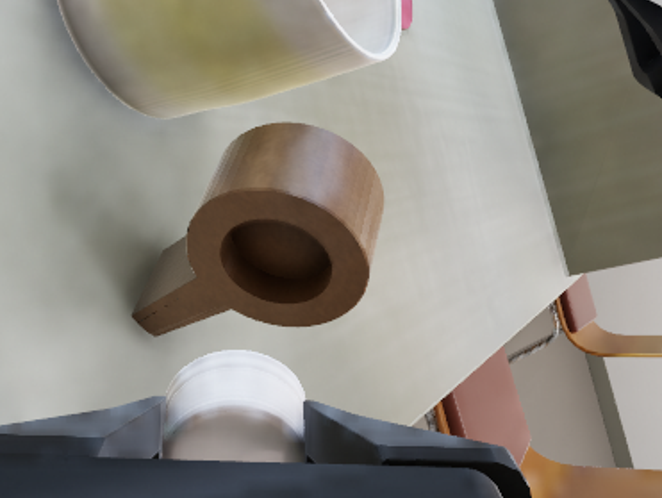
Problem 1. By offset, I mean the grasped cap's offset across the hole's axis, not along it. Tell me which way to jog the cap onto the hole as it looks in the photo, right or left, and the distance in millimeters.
Left, 2 millimeters
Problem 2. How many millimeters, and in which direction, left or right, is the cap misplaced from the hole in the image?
2 mm, right
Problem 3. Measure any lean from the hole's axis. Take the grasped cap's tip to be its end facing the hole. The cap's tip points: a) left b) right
a
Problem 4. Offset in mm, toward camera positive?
10 mm
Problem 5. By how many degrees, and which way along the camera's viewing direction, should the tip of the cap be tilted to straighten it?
17° toward the camera
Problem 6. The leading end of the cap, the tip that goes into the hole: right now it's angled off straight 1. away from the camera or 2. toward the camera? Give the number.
1
